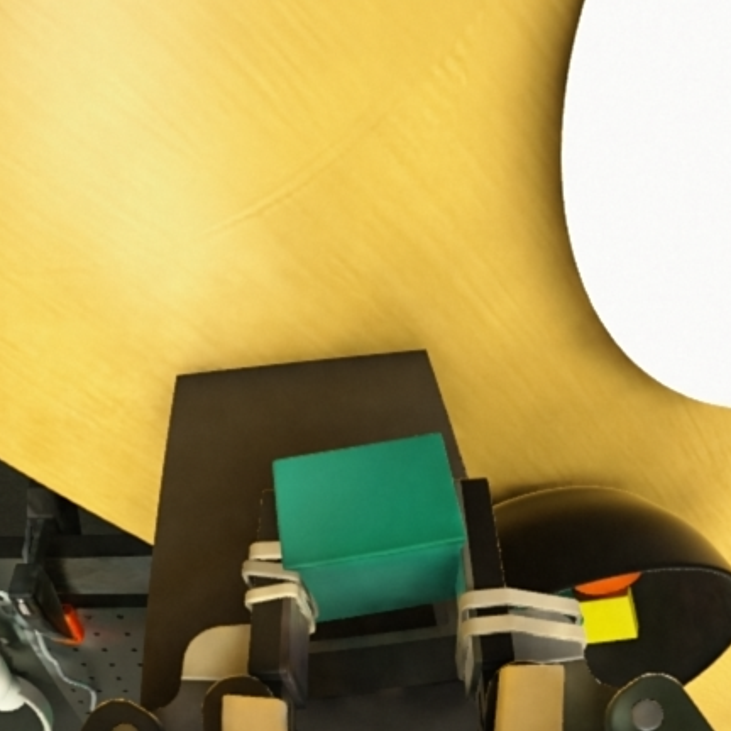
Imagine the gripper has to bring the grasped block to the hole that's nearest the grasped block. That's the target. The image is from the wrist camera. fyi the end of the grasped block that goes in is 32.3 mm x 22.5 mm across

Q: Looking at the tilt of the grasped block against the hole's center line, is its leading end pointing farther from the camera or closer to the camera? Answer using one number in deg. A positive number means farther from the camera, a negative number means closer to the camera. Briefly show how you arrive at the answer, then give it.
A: Leading end at [377, 565]
30 mm back along its center line: [366, 508]
If it were straight, that would be at [374, 473]
The difference has a component of 30.7 px closer to the camera
At about 4.0 px/mm, that's 30.7 / 4.0 = 7.7 mm
Its rear end leans asin(7.7 / 30) = 15° that way, so its leading end points farther from the camera
Answer: 15

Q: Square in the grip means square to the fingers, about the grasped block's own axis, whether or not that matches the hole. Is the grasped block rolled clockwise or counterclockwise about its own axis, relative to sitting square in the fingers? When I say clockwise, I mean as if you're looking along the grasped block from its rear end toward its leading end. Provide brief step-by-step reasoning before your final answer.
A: Across its leading end, its midline runs from [306, 576] to [448, 552]
Square in the fingers, that would run from [305, 568] to [449, 559]
So it's rolled about 6° counterclockwise
Answer: counterclockwise

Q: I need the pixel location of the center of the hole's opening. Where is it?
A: [369, 590]

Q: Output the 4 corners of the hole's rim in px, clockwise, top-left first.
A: [294, 558], [431, 542], [450, 624], [301, 642]

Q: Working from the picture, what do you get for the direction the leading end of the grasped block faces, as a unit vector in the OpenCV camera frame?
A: [0.08, 0.55, 0.83]

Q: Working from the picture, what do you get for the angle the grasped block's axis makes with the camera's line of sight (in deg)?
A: 21°

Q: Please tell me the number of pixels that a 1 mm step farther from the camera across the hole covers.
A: 3.6

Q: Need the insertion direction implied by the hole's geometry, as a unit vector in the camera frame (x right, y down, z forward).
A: [0.03, 0.75, 0.66]

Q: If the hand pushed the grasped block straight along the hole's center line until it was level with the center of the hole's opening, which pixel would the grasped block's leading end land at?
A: [377, 582]

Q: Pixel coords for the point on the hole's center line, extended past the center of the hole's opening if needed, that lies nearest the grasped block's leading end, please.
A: [368, 573]

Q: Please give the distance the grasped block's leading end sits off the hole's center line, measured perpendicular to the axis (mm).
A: 3.0 mm
